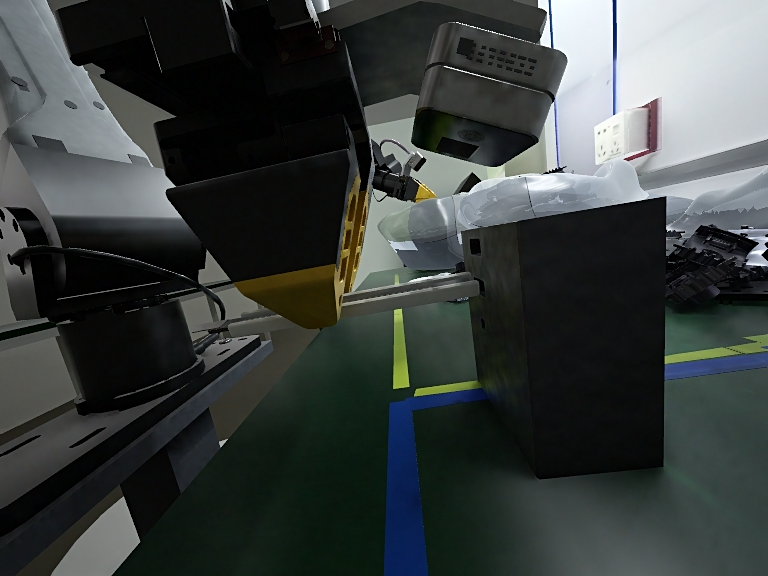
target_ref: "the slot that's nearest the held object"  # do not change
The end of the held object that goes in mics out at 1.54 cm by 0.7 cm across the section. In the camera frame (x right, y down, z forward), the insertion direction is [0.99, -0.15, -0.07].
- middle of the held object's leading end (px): (475, 282)
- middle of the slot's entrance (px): (479, 286)
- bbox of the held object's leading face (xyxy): [469, 270, 481, 296]
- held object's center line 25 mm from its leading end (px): (420, 292)
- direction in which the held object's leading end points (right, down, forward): [0.98, -0.18, -0.08]
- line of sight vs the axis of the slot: 74°

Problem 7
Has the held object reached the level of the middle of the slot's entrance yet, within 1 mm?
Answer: no
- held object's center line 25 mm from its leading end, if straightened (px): (420, 290)
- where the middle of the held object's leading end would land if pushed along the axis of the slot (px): (481, 281)
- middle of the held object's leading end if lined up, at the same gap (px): (473, 287)

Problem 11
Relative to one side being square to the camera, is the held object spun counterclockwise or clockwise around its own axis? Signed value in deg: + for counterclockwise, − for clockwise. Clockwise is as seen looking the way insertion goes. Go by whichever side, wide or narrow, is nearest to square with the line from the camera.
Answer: -24

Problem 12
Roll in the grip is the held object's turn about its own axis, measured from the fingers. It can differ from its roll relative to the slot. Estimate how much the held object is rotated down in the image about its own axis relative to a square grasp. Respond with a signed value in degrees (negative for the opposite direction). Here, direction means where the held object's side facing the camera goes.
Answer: 10

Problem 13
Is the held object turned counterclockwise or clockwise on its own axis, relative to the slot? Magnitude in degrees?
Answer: clockwise, 12°

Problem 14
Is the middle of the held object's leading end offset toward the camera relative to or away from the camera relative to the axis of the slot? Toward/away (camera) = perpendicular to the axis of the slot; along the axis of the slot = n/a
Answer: toward

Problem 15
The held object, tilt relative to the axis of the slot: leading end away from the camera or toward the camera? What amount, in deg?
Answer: toward, 1°

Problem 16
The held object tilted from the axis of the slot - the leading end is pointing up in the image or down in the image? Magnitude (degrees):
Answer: up, 1°

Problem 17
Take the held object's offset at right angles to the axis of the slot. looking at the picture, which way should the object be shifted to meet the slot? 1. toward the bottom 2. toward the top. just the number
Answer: 1
